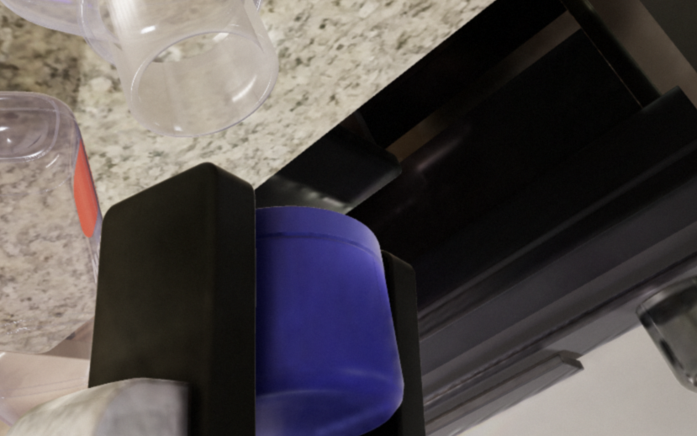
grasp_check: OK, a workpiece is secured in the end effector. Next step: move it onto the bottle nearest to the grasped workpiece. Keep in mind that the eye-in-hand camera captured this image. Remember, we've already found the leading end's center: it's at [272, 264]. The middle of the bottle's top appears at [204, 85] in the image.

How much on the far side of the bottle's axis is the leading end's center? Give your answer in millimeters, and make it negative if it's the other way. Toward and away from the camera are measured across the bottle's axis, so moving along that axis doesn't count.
1.6
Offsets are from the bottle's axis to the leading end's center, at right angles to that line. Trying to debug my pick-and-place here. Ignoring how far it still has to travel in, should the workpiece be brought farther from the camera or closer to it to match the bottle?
Closer
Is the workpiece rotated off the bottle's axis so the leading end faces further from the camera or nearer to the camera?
Further
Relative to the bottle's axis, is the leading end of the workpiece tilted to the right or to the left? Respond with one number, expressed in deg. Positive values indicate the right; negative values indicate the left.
12
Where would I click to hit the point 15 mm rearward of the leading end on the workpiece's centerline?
[283, 363]
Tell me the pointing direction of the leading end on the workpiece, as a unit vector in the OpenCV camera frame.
[-0.11, -0.86, 0.49]
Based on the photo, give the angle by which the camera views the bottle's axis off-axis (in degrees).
49
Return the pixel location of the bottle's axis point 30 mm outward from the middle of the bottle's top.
[261, 239]
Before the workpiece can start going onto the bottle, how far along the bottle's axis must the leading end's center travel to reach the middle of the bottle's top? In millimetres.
33.6 mm
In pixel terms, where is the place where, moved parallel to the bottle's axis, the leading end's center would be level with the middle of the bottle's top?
[207, 91]
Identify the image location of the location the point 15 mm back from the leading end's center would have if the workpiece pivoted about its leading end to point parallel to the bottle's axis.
[307, 359]
